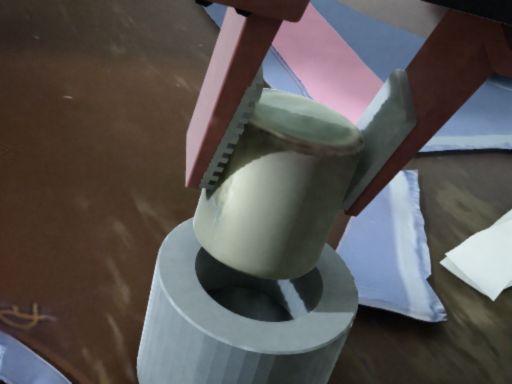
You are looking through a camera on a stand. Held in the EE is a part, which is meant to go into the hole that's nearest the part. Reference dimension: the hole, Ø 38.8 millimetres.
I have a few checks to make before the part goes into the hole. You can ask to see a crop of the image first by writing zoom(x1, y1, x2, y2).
zoom(180, 60, 470, 350)
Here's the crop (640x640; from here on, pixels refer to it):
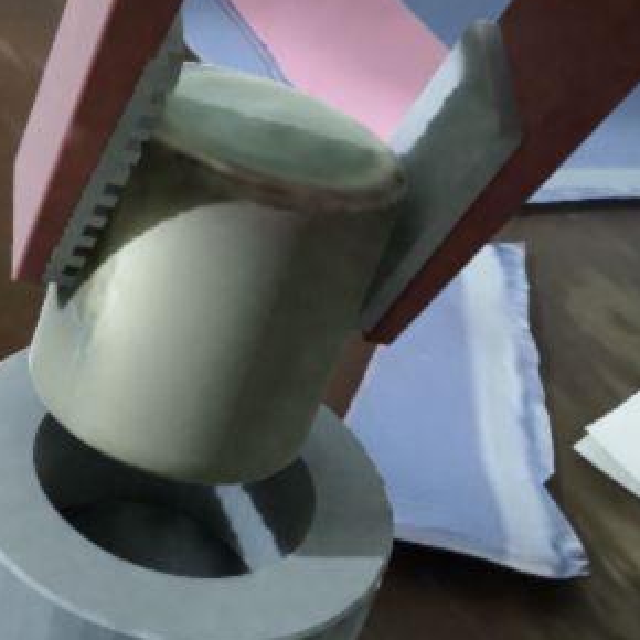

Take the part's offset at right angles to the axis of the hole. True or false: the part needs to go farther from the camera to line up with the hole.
False

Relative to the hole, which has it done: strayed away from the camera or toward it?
away

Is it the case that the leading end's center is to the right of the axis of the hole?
No

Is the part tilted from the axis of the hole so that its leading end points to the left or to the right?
Left

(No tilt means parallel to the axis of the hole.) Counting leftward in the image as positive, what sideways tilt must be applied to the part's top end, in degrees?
3°

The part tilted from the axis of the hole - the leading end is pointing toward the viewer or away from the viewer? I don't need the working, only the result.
Toward

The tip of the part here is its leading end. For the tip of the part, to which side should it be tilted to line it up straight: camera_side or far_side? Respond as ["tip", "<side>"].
["tip", "far_side"]
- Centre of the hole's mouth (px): [176, 470]
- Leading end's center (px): [165, 401]
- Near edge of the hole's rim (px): [147, 569]
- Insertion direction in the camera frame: [-0.22, 0.79, 0.57]
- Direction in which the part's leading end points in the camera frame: [-0.29, 0.84, 0.45]
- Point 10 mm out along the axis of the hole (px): [193, 414]
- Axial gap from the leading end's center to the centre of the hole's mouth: 8.6 mm
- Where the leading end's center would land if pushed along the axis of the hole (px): [151, 449]
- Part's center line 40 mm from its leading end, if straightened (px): [240, 146]
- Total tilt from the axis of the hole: 8°
